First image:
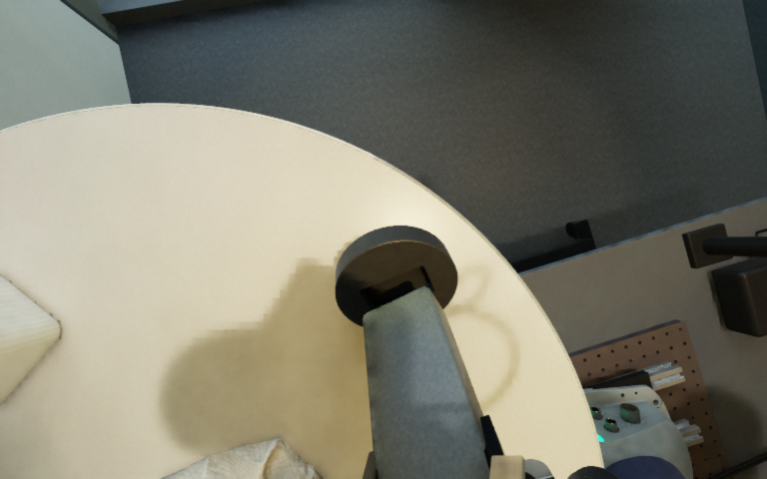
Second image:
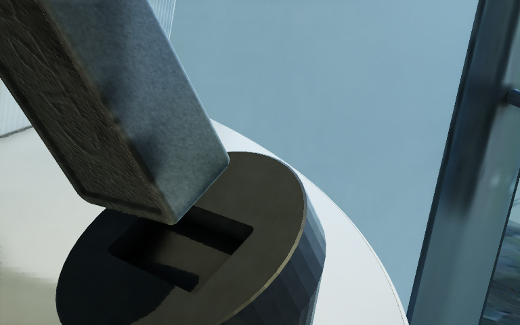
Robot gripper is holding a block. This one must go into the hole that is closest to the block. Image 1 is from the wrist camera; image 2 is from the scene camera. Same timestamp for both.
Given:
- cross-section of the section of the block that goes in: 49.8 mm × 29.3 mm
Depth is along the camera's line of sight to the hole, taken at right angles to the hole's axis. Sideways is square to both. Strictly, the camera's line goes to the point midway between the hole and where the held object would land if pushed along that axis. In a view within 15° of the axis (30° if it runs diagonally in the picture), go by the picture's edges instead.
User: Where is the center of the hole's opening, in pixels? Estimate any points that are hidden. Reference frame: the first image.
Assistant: (397, 291)

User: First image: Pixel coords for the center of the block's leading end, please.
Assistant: (403, 310)

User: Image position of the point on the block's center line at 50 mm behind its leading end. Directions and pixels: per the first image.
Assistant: (419, 379)

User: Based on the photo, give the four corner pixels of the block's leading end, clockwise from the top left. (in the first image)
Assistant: (364, 312), (425, 283), (441, 309), (383, 334)

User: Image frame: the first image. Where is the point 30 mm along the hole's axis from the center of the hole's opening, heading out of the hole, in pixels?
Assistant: (405, 323)

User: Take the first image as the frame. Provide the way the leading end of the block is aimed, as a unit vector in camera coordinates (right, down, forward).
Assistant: [-0.12, -0.56, 0.82]

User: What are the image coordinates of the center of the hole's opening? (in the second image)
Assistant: (177, 240)

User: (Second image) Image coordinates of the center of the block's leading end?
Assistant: (157, 186)

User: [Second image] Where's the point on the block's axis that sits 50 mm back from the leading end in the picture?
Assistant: (83, 60)

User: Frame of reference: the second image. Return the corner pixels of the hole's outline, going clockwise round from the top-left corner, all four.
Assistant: (104, 251), (163, 194), (256, 228), (194, 294)

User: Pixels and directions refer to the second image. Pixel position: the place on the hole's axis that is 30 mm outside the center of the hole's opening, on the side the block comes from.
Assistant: (137, 175)

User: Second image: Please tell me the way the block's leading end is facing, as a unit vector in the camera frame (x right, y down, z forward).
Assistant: [0.37, 0.75, 0.54]

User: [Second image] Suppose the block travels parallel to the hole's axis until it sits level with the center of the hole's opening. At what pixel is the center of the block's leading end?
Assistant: (186, 234)

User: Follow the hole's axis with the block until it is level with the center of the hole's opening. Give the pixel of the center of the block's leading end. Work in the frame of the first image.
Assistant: (397, 287)

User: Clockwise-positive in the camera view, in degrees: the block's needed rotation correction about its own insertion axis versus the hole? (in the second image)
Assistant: 5°

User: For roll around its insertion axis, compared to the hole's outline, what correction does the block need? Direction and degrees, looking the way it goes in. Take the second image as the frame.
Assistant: Clockwise 5°

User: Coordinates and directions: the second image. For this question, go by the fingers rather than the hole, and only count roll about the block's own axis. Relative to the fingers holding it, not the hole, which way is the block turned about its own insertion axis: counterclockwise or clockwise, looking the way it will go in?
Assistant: Counterclockwise

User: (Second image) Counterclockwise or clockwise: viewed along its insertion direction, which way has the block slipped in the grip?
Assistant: It has slipped counterclockwise in the grip.

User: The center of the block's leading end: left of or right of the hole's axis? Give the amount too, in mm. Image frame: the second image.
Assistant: Right, 4 mm

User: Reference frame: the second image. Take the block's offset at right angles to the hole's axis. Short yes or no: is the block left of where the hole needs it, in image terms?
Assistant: No

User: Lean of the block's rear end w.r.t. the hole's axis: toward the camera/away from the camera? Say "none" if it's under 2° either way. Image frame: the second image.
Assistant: none

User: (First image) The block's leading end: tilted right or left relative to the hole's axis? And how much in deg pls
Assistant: Right, 1°

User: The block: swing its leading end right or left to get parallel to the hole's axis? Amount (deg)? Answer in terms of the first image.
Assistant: Left, 1°

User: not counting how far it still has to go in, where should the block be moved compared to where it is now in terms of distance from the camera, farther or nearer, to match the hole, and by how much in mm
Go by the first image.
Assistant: farther, 4 mm

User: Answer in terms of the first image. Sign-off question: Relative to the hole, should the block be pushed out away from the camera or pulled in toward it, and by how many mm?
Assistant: Out away from the camera, 4 mm
